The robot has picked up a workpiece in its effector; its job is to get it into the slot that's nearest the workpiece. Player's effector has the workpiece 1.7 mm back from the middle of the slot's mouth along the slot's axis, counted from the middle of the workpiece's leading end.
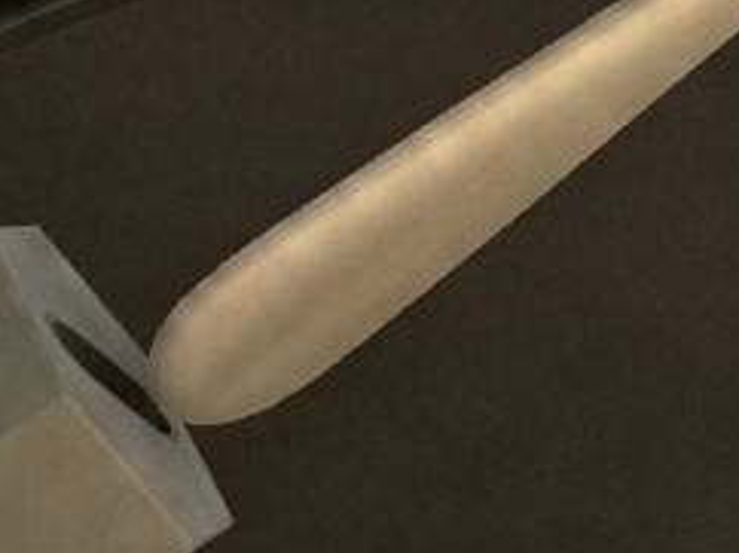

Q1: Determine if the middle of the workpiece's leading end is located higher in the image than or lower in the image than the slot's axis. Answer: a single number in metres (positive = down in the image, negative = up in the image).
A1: 0.0041

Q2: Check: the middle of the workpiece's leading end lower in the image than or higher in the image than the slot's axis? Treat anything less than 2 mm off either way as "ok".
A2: lower

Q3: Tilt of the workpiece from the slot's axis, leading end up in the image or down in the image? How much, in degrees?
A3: 3° down

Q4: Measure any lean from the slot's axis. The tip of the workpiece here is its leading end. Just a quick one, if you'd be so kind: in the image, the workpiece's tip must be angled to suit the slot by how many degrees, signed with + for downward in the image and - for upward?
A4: -3°

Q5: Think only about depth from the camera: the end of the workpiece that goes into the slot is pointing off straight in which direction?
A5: Toward the camera

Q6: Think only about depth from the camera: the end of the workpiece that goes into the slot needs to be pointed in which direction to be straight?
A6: Away from the camera

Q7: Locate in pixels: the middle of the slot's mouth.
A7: (113, 378)

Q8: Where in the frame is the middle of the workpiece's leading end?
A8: (158, 404)

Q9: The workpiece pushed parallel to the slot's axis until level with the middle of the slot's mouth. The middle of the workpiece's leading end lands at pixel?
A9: (142, 415)

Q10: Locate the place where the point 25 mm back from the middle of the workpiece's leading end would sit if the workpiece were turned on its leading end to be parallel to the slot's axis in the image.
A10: (390, 249)
